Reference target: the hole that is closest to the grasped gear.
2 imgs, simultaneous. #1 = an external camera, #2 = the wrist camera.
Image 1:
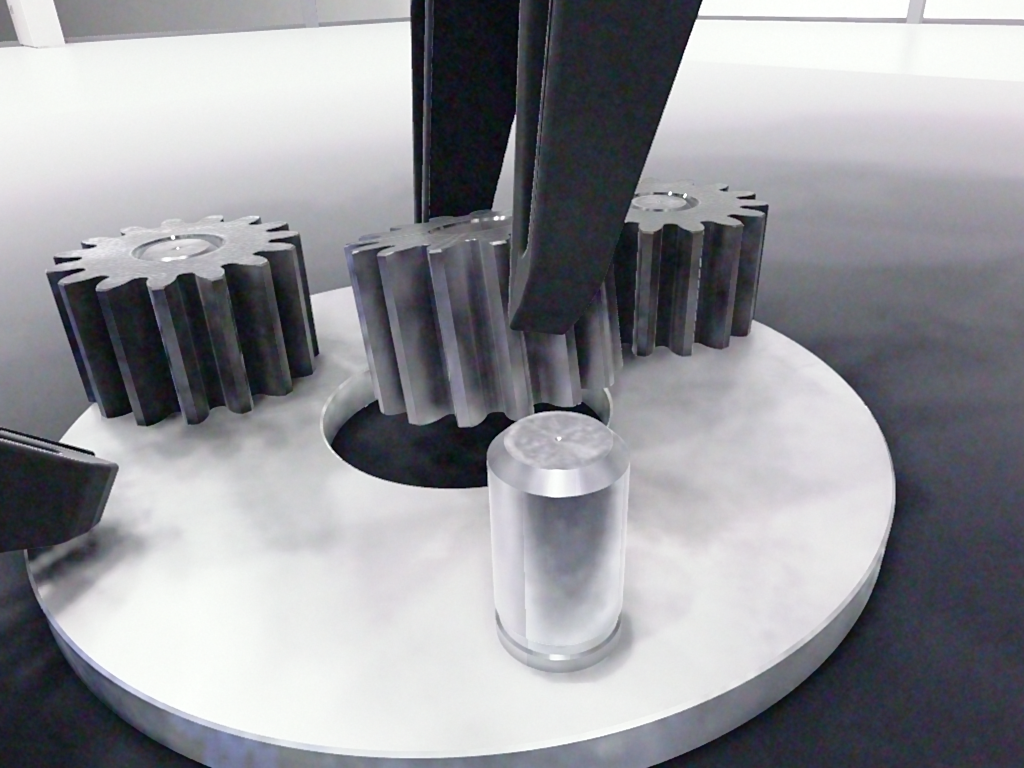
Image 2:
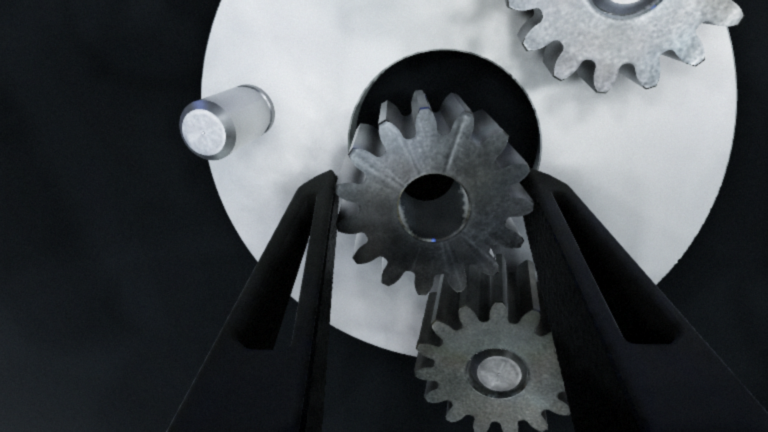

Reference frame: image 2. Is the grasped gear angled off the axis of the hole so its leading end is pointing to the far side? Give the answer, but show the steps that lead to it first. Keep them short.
Leading end at (426, 173)
20 mm back along its center line: (431, 198)
If it were straight, that would be at (415, 201)
The difference has a component of 7.7 px to the near side
At about 4.16 px/mm, that's 7.7 / 4.16 = 1.9 mm
Its rear end leans asin(1.9 / 20) = 5° that way, so its leading end points to the far side
Answer: Yes

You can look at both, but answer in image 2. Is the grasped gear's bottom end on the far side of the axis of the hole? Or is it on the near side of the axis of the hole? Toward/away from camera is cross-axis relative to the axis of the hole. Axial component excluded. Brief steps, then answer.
Image 2: leading end at (426, 173), hole at (441, 149)
Image 1: leading end at (498, 378), hole at (467, 403)
Let g be the gap along the axis, d the offset away from image 2's camera, and s the offset to the right in image 2
s ≈ -1.5 mm
In image 2 it looks 6.8 mm out along the axis: 0.29 g + 0.96 d + 0.02 s = 6.8
In image 1 it looks 3.9 mm out along the axis: 0.87 g + 0.49 s = 3.9
Solving: g = 5.3 mm, d = 5.5 mm
Answer: Far side

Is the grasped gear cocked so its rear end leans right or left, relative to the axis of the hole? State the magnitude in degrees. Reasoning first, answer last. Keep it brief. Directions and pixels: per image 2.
Leading end at (426, 173)
20 mm back along its center line: (431, 198)
If it were straight, that would be at (415, 201)
The difference has a component of 14.4 px right
At about 4.5 px/mm, that's 14.4 / 4.5 = 3.2 mm
Its rear end leans asin(3.2 / 20) = 9° that way, so its leading end points left
Answer: Right, 9 degrees
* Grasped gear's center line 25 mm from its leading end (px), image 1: (476, 232)
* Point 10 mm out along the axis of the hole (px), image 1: (464, 352)
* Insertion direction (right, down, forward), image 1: [0.03, 0.88, 0.47]
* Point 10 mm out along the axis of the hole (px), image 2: (437, 161)
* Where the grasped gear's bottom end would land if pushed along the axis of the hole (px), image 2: (428, 166)
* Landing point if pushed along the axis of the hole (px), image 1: (499, 405)
